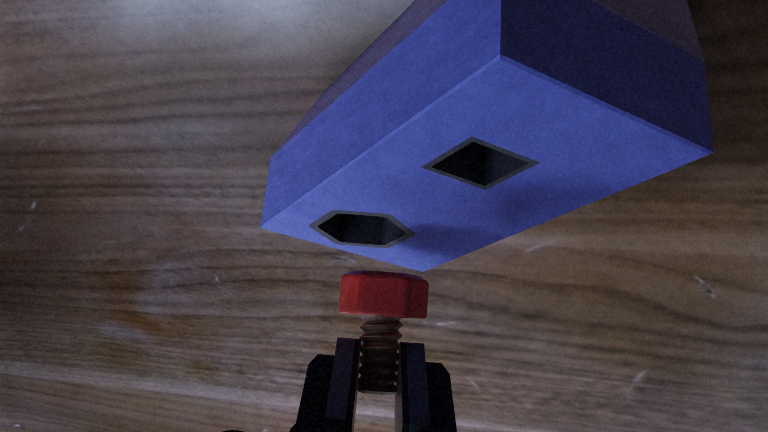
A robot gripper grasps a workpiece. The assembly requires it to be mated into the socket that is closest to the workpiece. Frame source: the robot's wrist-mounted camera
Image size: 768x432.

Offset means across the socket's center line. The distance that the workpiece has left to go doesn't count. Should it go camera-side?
No.
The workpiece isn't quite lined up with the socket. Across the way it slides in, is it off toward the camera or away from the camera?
toward
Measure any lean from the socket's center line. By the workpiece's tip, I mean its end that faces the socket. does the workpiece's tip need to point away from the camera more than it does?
yes
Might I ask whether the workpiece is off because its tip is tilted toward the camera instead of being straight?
Yes
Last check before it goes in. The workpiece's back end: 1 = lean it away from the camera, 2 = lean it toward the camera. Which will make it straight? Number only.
2
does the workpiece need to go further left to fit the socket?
yes
